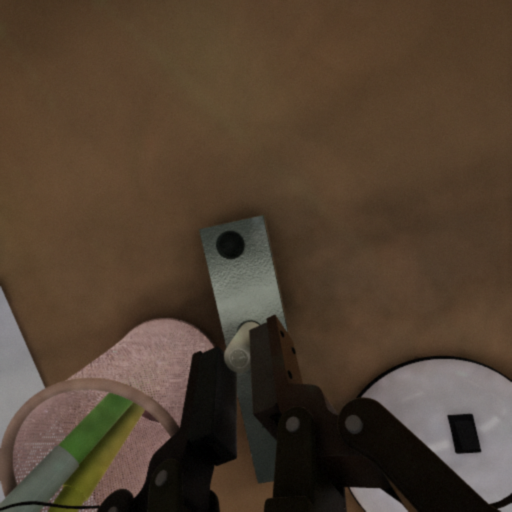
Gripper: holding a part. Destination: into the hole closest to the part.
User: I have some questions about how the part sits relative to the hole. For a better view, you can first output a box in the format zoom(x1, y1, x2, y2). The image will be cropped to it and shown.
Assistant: zoom(210, 300, 310, 400)
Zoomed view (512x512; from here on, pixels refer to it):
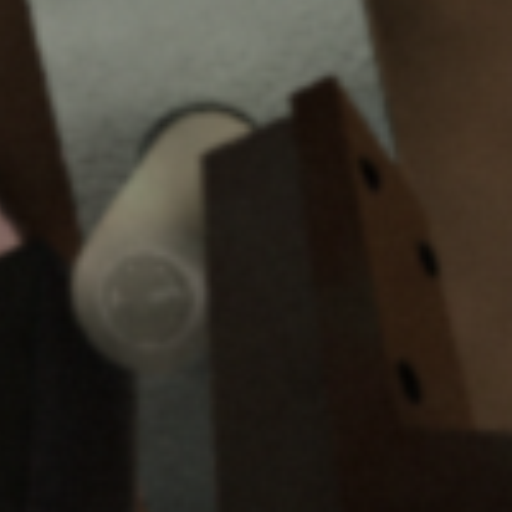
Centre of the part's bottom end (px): [211, 174]
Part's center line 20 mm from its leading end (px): [182, 231]
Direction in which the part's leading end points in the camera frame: [0.14, -0.04, 0.99]
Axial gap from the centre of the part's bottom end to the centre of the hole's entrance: 0.9 cm
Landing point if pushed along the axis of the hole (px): [216, 149]
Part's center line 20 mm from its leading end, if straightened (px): [198, 243]

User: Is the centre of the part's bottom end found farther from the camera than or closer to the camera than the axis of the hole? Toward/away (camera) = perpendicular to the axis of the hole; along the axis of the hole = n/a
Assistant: Closer

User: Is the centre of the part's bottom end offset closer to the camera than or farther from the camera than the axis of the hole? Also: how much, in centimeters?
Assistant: 0.3 cm closer

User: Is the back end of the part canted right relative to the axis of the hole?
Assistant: No

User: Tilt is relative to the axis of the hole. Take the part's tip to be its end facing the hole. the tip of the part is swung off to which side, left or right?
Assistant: right

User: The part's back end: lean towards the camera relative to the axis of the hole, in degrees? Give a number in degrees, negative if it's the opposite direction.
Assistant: 2

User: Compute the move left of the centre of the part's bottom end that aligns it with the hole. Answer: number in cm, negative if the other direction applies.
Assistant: 0.1

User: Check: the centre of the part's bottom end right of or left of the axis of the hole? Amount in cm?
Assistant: 0.1 cm right
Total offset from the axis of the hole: 0.3 cm
